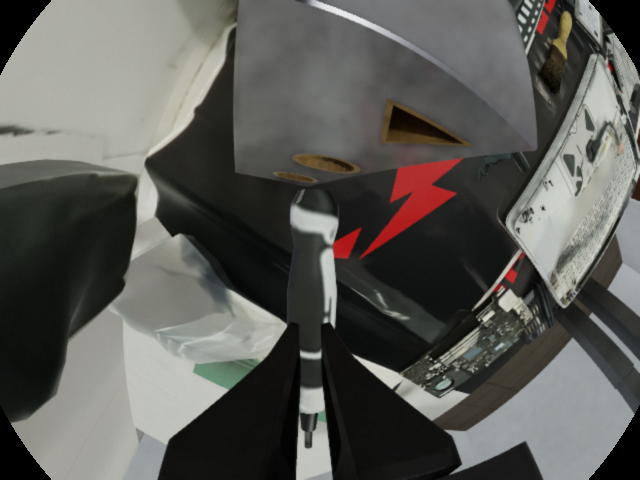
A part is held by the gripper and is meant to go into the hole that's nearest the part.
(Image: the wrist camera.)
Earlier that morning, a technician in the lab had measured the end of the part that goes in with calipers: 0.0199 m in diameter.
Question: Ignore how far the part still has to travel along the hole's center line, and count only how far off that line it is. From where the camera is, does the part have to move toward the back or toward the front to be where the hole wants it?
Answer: front
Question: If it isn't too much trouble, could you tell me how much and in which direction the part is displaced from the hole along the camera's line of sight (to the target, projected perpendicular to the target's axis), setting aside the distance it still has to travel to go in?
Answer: 7 mm away from the camera
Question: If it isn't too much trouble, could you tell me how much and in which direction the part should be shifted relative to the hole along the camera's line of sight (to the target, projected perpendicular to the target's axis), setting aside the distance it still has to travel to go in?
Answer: 7 mm toward the camera
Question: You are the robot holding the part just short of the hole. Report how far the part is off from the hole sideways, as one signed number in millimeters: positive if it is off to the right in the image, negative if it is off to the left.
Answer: -2 mm
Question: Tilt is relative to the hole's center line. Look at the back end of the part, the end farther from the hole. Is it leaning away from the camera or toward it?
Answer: Toward it
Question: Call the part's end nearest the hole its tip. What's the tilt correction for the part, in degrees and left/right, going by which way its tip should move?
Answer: 9° right
